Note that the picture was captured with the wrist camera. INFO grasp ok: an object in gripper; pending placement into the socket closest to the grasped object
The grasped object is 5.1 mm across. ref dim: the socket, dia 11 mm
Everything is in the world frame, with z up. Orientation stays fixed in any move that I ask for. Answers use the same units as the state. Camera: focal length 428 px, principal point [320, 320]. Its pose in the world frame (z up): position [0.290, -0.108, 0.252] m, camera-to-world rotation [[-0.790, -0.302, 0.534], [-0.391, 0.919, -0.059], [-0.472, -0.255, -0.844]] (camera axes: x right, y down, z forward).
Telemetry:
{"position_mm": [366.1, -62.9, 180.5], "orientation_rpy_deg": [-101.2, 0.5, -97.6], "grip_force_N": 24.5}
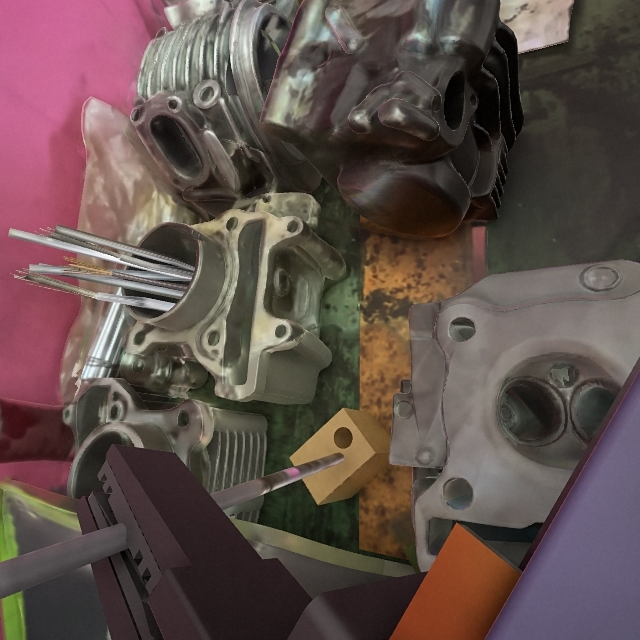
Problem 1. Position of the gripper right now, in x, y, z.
[366.1, -62.9, 180.5]

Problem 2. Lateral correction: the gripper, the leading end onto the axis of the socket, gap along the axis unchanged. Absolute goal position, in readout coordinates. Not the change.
[374.2, -69.6, 180.5]
